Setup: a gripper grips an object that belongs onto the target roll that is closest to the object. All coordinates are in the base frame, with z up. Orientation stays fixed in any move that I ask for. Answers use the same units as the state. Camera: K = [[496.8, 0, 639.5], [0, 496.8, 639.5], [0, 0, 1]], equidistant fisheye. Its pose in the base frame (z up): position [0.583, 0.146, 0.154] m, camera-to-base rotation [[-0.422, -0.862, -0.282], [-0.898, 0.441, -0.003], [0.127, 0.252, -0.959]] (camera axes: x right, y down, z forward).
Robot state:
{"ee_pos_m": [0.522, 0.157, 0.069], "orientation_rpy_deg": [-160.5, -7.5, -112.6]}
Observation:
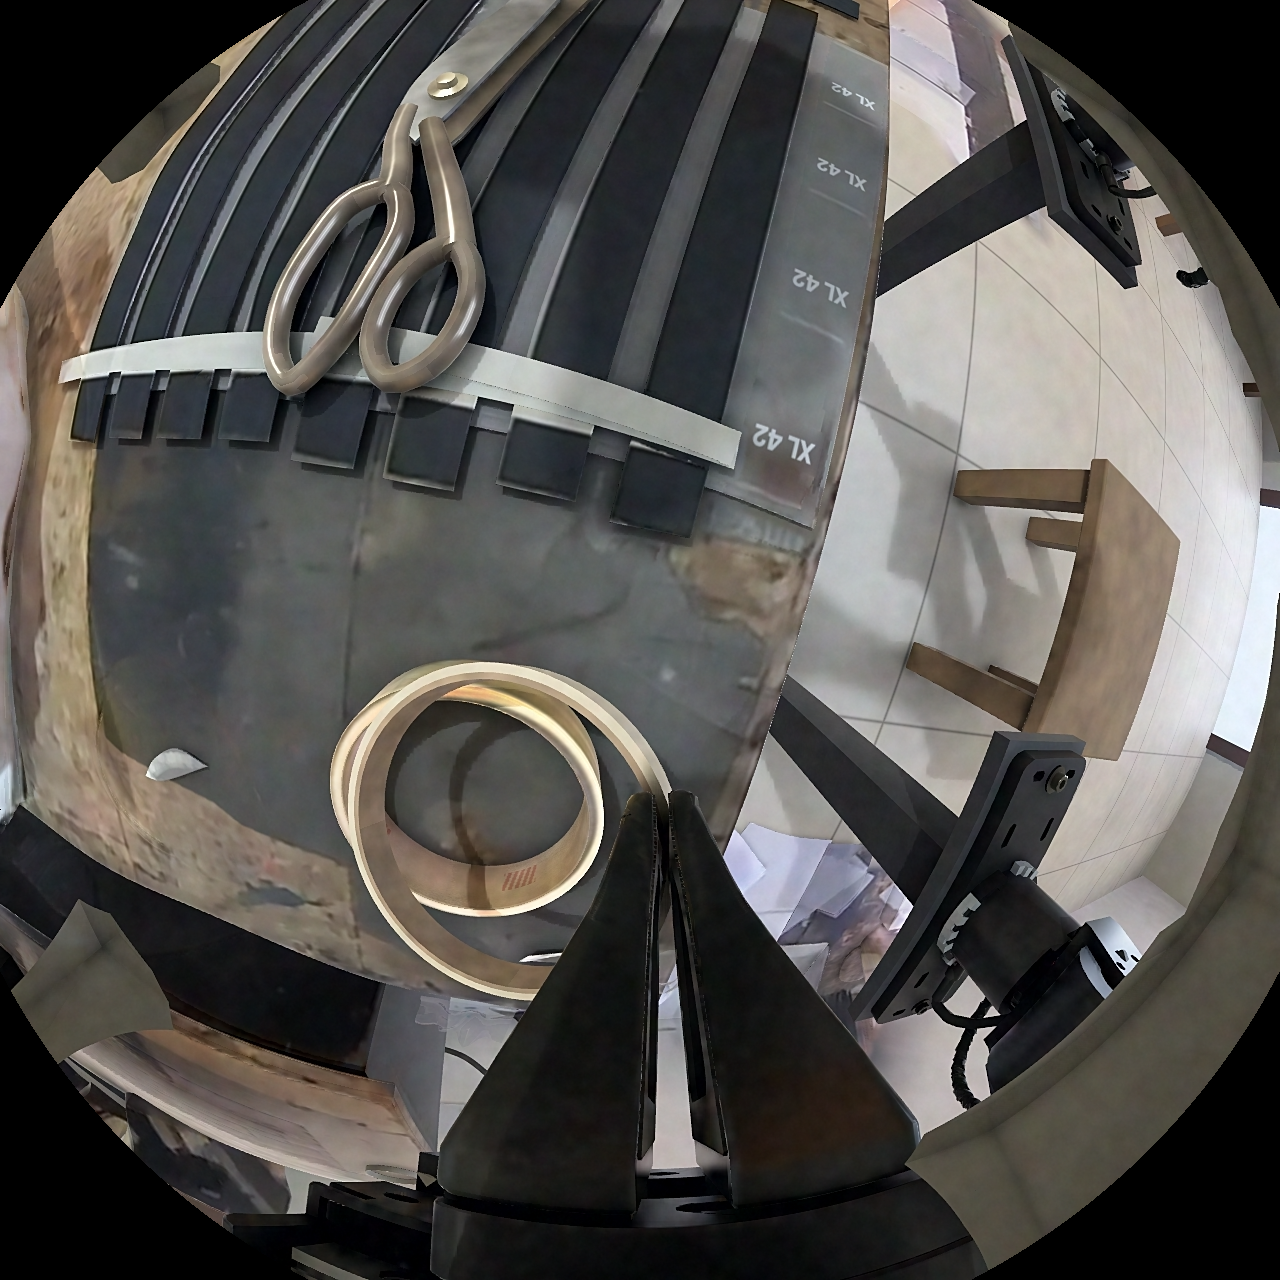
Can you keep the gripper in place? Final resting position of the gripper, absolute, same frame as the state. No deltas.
[0.522, 0.157, 0.069]
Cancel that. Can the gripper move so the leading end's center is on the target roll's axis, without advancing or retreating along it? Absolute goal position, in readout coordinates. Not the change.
[0.519, 0.181, 0.069]
